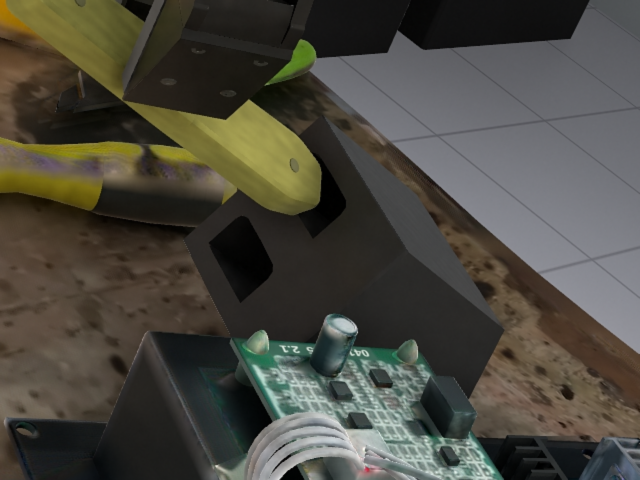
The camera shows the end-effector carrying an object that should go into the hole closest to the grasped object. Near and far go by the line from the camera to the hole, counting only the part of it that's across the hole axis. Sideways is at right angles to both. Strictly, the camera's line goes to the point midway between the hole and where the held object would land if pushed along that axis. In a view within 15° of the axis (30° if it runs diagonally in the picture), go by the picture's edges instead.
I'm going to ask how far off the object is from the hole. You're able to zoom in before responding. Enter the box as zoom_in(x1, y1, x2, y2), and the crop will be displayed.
zoom_in(220, 60, 440, 280)
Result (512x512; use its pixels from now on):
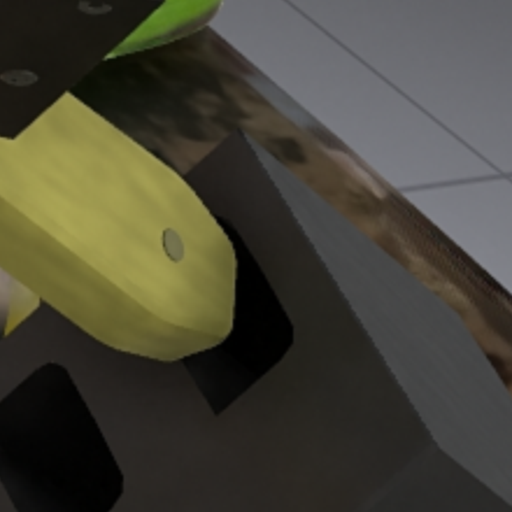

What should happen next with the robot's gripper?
Roll the object 29° counterclockwise, as seen from its back end. Then push it straight in.
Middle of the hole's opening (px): [217, 309]
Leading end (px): [210, 306]
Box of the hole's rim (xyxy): [137, 218, 293, 414]
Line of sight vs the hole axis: 48°
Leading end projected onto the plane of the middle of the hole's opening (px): [216, 311]
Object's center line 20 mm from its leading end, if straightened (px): [106, 223]
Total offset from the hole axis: 0 mm
